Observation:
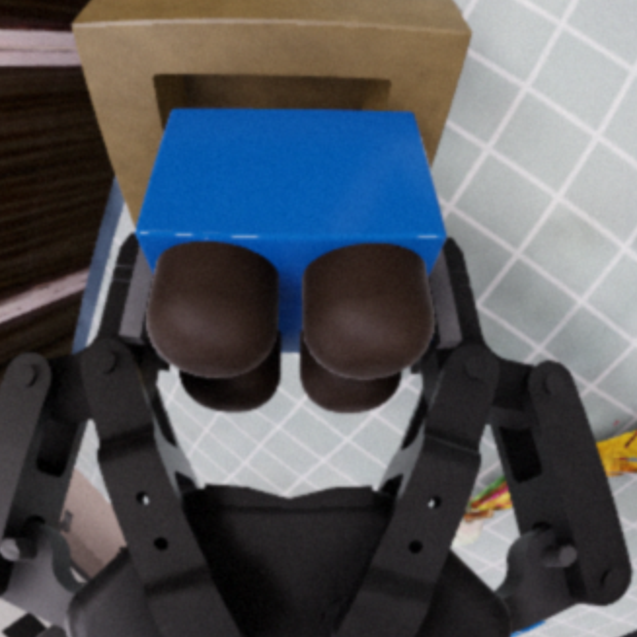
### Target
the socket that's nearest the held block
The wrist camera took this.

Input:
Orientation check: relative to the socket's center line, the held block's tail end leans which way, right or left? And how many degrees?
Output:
0 degrees
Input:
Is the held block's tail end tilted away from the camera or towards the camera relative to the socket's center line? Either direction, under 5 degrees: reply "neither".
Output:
neither
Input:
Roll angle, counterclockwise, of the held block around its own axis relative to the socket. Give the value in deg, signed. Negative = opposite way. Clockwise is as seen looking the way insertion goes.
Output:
1
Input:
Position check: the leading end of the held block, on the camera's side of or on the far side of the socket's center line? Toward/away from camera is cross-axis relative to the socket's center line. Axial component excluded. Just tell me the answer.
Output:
far side
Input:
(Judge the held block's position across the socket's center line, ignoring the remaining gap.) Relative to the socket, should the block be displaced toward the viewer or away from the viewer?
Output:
Toward the viewer
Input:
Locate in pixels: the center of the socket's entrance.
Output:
(271,162)
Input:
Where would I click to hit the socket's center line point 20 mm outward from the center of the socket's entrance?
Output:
(268,214)
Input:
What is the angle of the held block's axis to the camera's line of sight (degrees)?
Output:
49
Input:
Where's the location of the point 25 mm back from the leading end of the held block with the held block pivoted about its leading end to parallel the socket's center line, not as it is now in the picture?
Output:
(291,263)
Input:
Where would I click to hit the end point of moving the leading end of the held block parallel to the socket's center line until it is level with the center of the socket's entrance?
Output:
(291,169)
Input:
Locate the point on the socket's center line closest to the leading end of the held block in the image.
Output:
(270,184)
